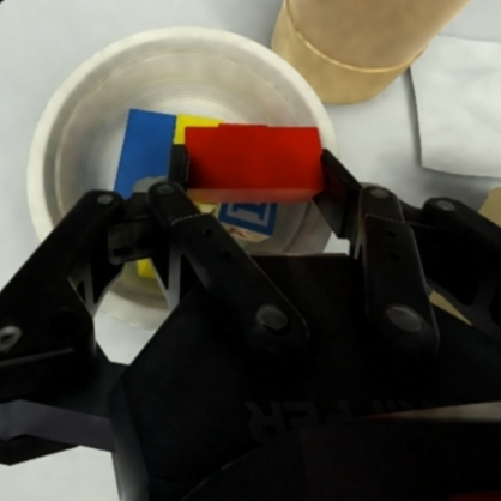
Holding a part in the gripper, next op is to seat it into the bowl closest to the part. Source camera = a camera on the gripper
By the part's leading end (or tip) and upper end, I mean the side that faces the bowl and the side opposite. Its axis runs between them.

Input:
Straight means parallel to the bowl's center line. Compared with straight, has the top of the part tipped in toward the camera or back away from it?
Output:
It has tipped 2.0 degrees back away from the camera.
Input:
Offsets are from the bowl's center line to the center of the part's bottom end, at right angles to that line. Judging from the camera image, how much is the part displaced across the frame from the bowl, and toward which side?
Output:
30.5 mm toward the right
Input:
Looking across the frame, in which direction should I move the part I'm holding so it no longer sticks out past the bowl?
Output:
To the left.
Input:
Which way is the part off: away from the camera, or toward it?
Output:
toward
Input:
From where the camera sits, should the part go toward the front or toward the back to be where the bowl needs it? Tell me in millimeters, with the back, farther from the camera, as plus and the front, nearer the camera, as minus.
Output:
+4.1 mm
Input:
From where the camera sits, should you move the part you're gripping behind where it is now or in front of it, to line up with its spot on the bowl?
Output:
Behind
